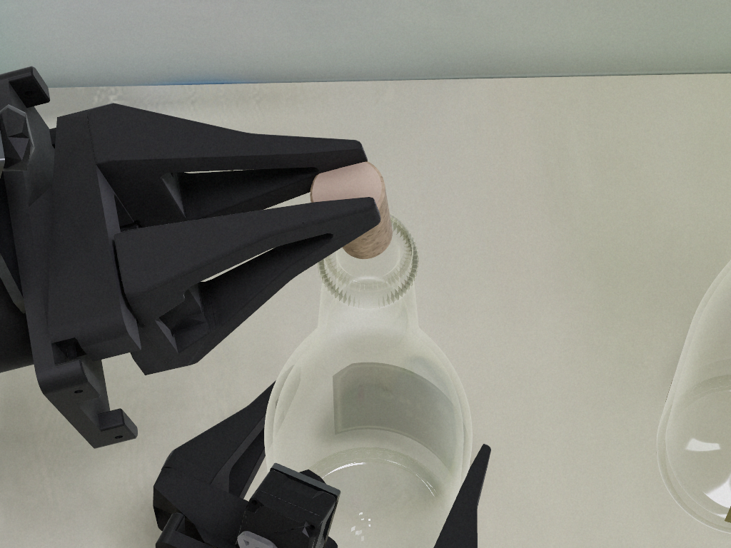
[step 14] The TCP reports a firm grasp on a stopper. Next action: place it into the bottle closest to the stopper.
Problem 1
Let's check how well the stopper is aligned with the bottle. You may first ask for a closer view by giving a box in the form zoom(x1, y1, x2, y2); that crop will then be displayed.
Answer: zoom(280, 150, 450, 320)
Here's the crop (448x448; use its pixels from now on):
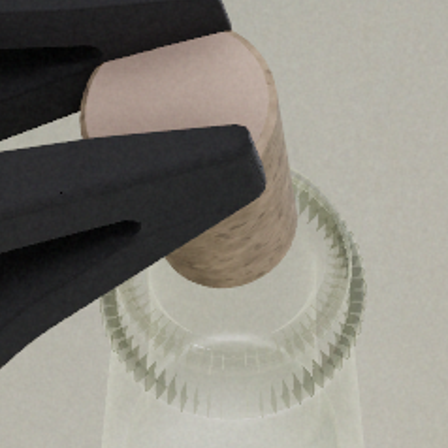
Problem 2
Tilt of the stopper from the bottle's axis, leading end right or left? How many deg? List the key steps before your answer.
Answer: Leading end at [228, 226]
30 mm back along its center line: [182, 119]
If it were straight, that would be at [228, 111]
The difference has a component of 46.2 px left
At about 8.81 px/mm, that's 46.2 / 8.81 = 5.2 mm
Its upper end leans asin(5.2 / 30) = 10° that way, so its leading end points right
Answer: 10° right
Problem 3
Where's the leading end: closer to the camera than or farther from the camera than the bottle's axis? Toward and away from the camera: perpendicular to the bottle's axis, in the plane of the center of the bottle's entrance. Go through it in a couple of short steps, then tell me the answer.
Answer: Leading end at [228, 226], bottle at [232, 254]
Gap along the axis ≈ 4.6 mm
Pushed straight in, it lands at [228, 242]
Its miss has a component of 11.7 px farther from the camera
Scale that way ≈ 7.62 px/mm
Offset = 11.7 / 7.62 = 1.5 mm
Answer: Farther
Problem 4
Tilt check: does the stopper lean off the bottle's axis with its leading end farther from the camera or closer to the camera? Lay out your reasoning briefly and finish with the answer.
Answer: Leading end at [228, 226]
30 mm back along its center line: [182, 119]
If it were straight, that would be at [228, 111]
The difference has a component of 6.1 px closer to the camera
At about 7.88 px/mm, that's 6.1 / 7.88 = 0.8 mm
Its upper end leans asin(0.8 / 30) = 2° that way, so its leading end points farther from the camera
Answer: Farther
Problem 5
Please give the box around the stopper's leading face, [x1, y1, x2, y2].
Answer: [157, 161, 299, 291]
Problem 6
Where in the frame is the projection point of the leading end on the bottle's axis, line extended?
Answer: [232, 237]
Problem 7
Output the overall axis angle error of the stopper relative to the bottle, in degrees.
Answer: 10
